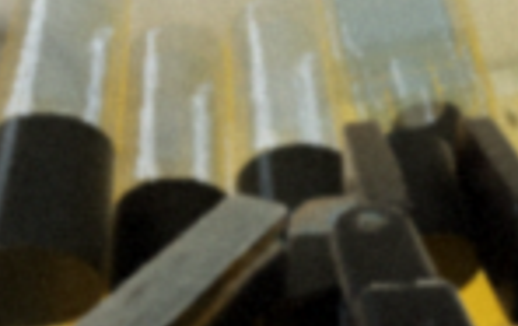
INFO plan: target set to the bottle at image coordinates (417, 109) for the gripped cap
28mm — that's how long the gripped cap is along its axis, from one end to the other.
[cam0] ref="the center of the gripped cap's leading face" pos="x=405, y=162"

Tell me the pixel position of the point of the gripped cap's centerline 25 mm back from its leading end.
x=428, y=257
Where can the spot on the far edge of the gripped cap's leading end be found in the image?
x=413, y=192
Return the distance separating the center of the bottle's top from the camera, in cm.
20.2 cm
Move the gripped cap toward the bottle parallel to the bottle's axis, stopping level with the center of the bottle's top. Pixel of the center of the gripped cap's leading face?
x=390, y=98
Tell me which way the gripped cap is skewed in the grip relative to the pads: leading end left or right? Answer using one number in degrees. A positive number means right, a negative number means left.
0
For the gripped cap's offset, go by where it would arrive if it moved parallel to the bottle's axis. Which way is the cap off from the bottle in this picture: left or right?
left
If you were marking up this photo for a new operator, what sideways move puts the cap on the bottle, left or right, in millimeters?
Right, 5.4 mm
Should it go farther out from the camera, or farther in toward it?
Farther out from the camera, 5.9 mm.
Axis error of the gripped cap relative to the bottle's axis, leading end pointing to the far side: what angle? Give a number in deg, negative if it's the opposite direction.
7
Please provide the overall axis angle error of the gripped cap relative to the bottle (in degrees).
7 deg
